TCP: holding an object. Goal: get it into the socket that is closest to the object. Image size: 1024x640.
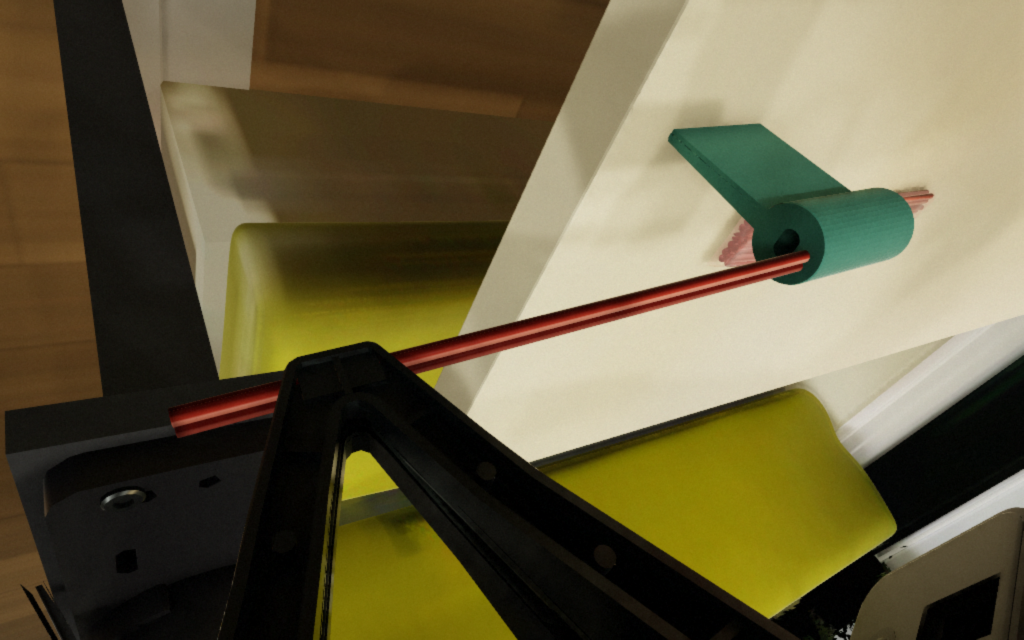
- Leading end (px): (801, 260)
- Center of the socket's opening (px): (786, 244)
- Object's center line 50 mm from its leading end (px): (628, 305)
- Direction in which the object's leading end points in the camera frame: [0.88, -0.22, 0.42]
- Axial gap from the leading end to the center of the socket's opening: 1.8 mm
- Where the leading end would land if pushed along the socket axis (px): (805, 259)

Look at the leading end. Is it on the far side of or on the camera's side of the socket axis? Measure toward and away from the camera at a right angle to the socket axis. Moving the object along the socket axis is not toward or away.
Camera's side

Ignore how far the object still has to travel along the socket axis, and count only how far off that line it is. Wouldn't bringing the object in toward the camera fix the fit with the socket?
No

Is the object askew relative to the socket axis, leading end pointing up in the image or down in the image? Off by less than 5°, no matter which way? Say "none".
none

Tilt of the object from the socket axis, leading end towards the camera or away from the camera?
Towards

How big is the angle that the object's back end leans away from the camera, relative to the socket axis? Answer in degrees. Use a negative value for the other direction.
3
